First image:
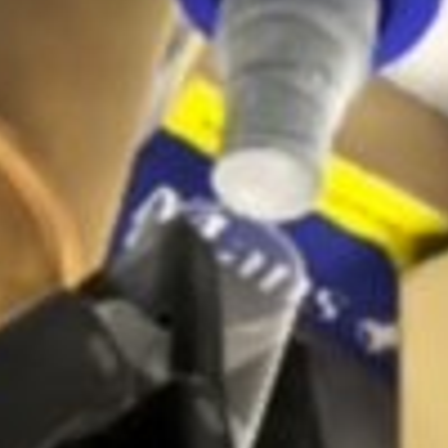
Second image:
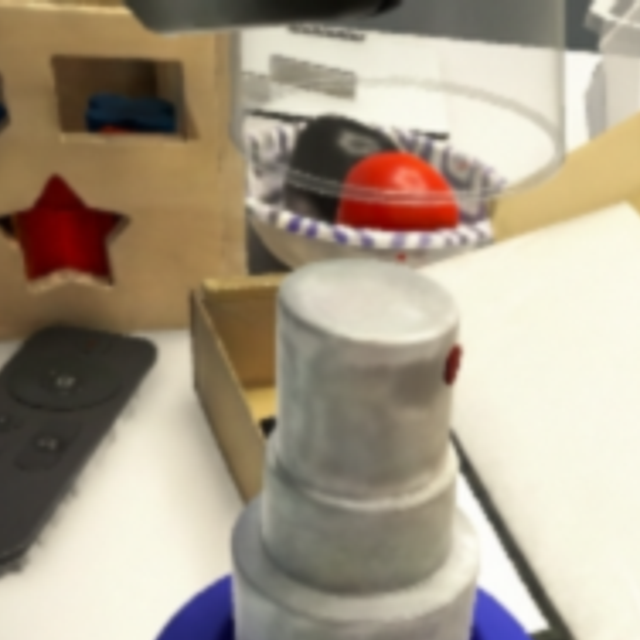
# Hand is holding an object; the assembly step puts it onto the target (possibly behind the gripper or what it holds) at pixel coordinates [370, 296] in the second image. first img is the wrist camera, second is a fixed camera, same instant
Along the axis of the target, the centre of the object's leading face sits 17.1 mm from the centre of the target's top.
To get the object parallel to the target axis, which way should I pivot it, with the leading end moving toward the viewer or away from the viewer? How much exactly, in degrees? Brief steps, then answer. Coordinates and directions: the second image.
Leading end at (402, 139)
10 mm back along its center line: (401, 9)
If it were straight, that would be at (411, 10)
The difference has a component of 0.7 px toward the viewer
At about 3.15 px/mm, that's 0.7 / 3.15 = 0.2 mm
Its tail end leans asin(0.2 / 10) = 1° that way, so its leading end points away from the viewer
So: 1 degree toward

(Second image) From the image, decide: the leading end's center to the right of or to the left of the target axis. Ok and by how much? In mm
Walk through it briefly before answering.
Leading end at (402, 139), target at (370, 296)
Gap along the axis ≈ 17.1 mm
Pushed straight on, it lands at (390, 322)
Its miss has a component of 21.4 px to the right
Scale that way ≈ 10.75 px/mm
Offset = 21.4 / 10.75 = 2.0 mm
So: 2.0 mm right

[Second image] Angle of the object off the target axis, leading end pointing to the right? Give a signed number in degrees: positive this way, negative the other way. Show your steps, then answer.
Leading end at (402, 139)
10 mm back along its center line: (401, 9)
If it were straight, that would be at (411, 10)
The difference has a component of 9.6 px to the left
At about 13.21 px/mm, that's 9.6 / 13.21 = 0.7 mm
Its tail end leans asin(0.7 / 10) = 4° that way, so its leading end points to the right
So: 4

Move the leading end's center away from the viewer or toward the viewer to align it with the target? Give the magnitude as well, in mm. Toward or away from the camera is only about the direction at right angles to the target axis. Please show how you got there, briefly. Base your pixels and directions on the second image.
The second image: leading end at (402, 139), target at (370, 296)
The first image: leading end at (214, 267), target at (266, 185)
Let g be the gap along the axis, d the offset away from the second image's camera, and s the offset to the right in the second image
s ≈ 2.0 mm
In the second image it looks 13.1 mm out along the axis: 0.9 g + 0.44 d = 13.1
In the first image it looks -5.2 mm across the axis (right is positive): 0.99 d - 0.11 s = -5.2
Solving: g = 17.0 mm, d = -5.0 mm
So: 5.0 mm away
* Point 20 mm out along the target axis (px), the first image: (246, 283)
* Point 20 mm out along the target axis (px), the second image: (381, 81)
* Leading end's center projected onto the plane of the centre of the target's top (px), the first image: (232, 185)
